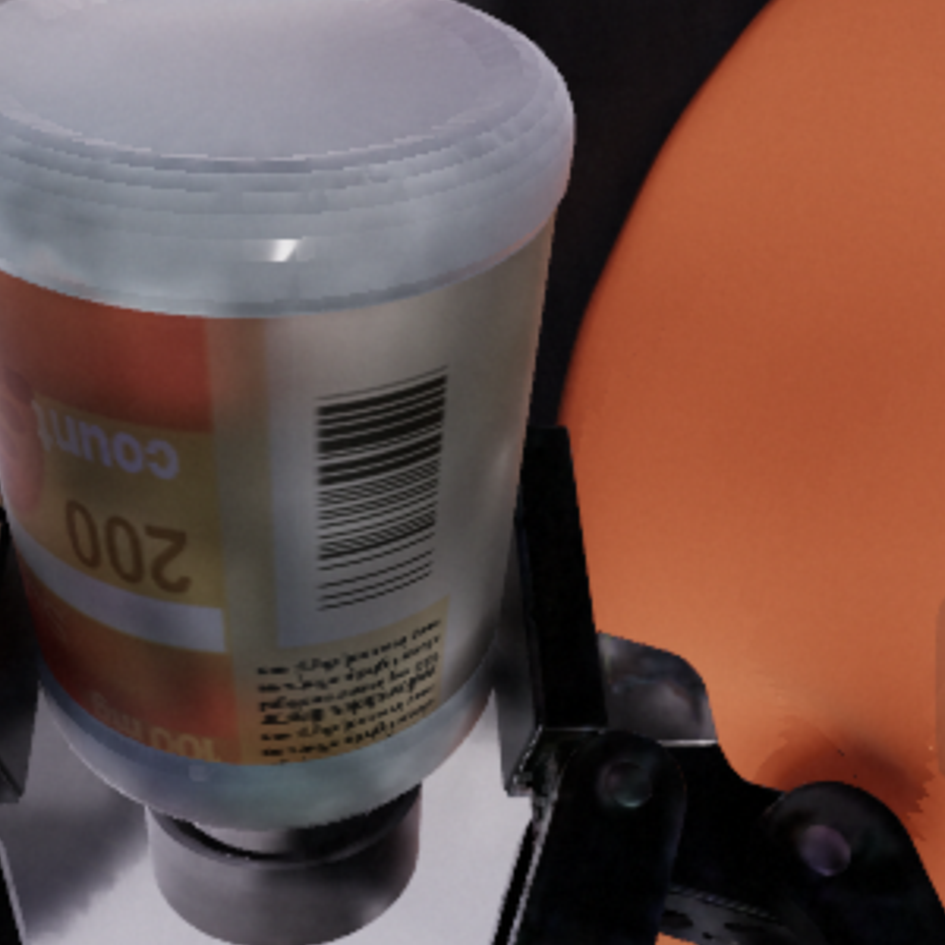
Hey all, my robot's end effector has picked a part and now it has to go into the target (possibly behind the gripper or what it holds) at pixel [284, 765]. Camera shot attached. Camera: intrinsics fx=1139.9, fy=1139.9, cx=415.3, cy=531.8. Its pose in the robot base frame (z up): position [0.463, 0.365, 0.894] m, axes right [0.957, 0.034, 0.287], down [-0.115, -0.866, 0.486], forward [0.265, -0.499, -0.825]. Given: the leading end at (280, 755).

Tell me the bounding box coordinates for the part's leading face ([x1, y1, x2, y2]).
[167, 672, 391, 852]
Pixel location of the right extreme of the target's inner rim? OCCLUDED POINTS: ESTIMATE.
(411, 758)
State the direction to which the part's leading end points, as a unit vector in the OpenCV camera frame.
[-0.05, 0.75, 0.65]
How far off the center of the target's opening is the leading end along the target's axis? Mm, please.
3.6 mm
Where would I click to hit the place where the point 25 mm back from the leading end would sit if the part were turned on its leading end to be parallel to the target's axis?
(275, 604)
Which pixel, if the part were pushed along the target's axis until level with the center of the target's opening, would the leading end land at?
(281, 775)
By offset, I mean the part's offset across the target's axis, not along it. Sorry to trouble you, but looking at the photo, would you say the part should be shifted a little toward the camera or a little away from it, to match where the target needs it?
away
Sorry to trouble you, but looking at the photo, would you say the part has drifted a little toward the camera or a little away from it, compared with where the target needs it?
toward
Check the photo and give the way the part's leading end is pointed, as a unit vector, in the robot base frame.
[0.04, -0.98, -0.19]
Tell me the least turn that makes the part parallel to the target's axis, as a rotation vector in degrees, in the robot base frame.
[-11, 0, -2]
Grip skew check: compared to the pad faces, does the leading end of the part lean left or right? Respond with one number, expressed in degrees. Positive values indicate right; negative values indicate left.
1
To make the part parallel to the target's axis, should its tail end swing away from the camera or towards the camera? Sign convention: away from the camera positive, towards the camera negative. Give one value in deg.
11
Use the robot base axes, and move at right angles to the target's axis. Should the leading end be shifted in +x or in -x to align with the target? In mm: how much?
0.9 mm +x
